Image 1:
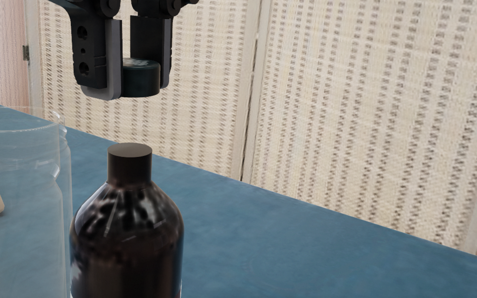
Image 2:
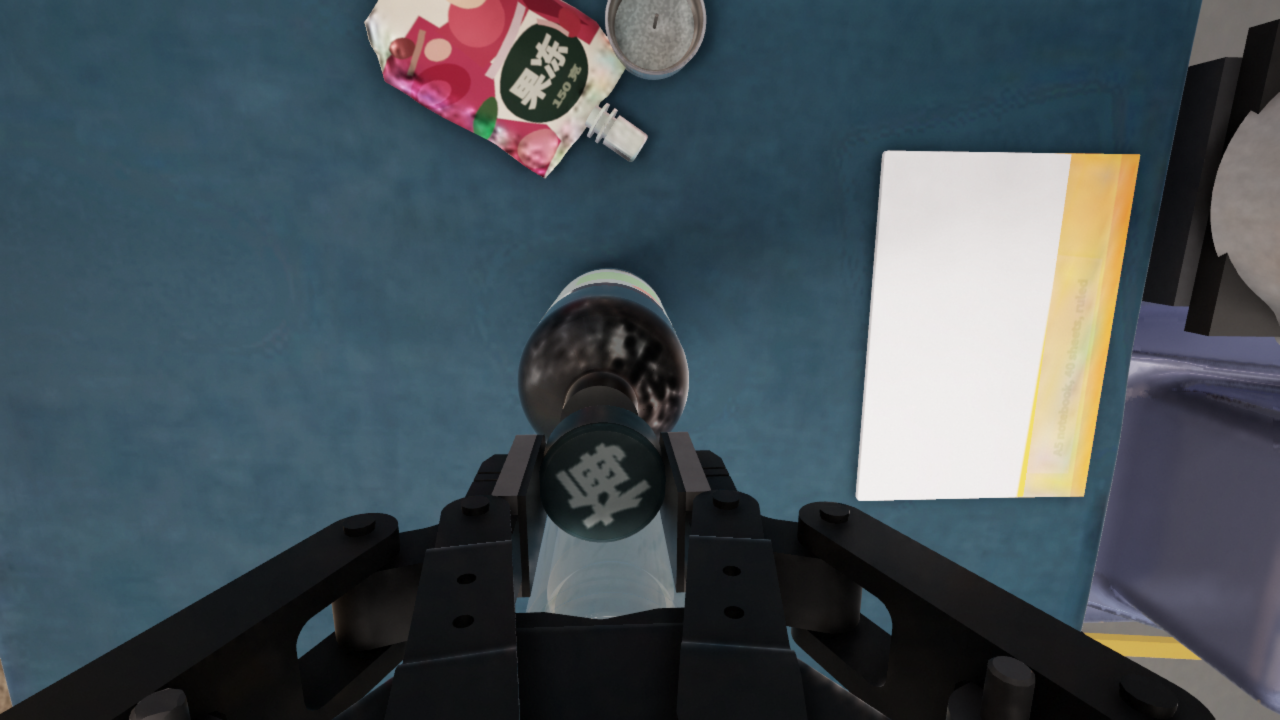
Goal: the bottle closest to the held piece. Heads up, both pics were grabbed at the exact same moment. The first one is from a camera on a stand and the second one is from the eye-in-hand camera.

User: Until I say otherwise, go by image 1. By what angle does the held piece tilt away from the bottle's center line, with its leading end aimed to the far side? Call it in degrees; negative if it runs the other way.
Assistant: 1
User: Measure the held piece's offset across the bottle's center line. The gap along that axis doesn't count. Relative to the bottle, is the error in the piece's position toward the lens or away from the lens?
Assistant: Toward the lens
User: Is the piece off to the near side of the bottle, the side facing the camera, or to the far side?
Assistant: near
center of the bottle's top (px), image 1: (129, 149)
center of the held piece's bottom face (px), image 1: (130, 90)
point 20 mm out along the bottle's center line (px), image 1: (130, 114)
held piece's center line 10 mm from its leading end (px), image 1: (130, 71)
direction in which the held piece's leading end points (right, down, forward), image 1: [-0.08, 0.94, 0.34]
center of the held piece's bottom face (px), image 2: (603, 461)
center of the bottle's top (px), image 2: (599, 423)
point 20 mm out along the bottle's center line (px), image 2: (597, 447)
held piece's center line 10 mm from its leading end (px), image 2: (602, 477)
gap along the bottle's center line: 33.2 mm
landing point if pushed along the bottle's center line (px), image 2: (605, 419)
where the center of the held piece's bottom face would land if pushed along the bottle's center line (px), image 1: (129, 150)
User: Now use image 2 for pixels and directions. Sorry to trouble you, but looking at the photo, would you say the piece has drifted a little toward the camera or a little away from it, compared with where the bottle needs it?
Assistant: toward
